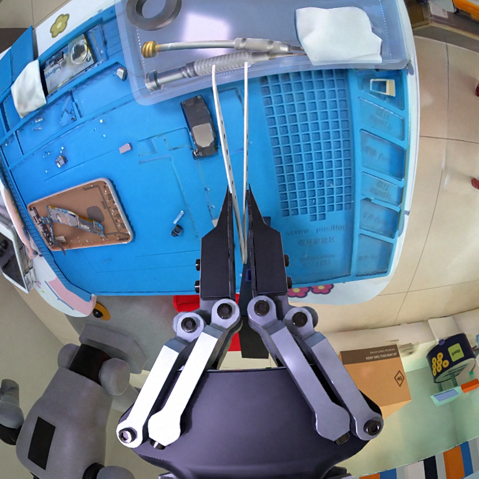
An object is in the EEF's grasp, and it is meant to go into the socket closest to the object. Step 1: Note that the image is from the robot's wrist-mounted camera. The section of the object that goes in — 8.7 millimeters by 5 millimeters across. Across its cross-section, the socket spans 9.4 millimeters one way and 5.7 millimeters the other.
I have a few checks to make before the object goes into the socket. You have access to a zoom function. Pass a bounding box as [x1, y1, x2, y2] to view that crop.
[190, 200, 290, 300]
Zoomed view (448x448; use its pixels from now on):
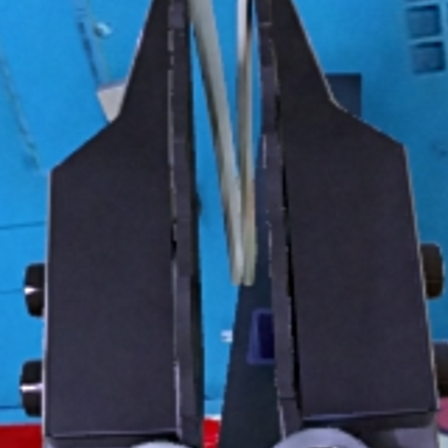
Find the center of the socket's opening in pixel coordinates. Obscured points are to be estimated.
[274, 336]
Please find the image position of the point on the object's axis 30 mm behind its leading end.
[229, 75]
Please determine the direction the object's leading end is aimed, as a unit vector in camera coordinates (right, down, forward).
[0.07, 0.83, 0.56]
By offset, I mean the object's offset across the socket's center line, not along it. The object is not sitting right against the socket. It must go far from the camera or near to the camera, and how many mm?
Near to the camera, by 2 mm.
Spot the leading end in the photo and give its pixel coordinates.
[244, 268]
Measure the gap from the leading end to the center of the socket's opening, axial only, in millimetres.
12 mm
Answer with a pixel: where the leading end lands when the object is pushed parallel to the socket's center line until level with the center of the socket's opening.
[248, 330]
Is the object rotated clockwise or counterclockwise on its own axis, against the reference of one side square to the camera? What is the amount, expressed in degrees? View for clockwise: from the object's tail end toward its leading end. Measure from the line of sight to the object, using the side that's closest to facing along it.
clockwise, 7.0°
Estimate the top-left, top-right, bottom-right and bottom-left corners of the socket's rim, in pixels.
[257, 313], [296, 314], [292, 359], [251, 359]
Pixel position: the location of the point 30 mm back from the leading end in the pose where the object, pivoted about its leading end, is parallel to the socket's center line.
[229, 77]
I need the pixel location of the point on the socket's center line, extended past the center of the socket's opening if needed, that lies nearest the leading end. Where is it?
[271, 273]
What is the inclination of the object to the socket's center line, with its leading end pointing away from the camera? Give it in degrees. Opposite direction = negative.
-1.0
